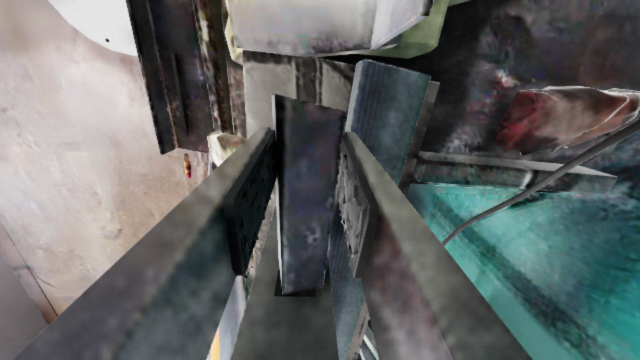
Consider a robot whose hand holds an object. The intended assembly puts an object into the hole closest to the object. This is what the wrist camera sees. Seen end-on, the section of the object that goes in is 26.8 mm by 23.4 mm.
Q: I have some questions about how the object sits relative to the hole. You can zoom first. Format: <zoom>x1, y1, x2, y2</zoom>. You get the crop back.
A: <zoom>190, 60, 460, 330</zoom>
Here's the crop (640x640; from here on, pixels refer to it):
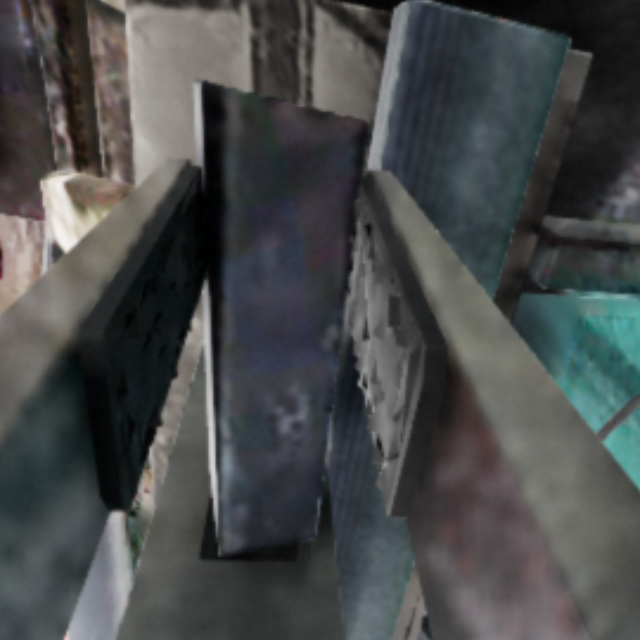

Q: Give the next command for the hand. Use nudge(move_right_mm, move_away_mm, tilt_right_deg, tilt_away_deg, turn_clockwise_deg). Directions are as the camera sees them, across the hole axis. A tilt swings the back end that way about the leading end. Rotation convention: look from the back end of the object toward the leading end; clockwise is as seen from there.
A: nudge(-0.2, -0.1, 0, -1, 12)

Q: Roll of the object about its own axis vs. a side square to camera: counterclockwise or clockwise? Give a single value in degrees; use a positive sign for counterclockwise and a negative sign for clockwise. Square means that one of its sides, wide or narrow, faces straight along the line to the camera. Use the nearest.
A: 10.9

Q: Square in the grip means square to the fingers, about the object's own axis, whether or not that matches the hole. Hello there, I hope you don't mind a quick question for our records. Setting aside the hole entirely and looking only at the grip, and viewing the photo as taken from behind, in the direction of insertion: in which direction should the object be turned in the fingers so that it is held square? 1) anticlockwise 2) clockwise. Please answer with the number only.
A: 2

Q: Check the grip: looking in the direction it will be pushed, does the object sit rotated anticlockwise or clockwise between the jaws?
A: It sits rotated anticlockwise between the jaws.
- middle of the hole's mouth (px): [258, 509]
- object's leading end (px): [259, 503]
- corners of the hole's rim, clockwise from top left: [214, 467], [305, 469], [310, 561], [198, 560]
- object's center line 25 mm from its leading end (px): [262, 417]
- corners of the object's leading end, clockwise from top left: [209, 469], [290, 460], [316, 543], [218, 559]
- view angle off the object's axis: 44.6°
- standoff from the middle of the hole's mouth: 1.9 mm
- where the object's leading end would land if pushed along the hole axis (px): [258, 509]
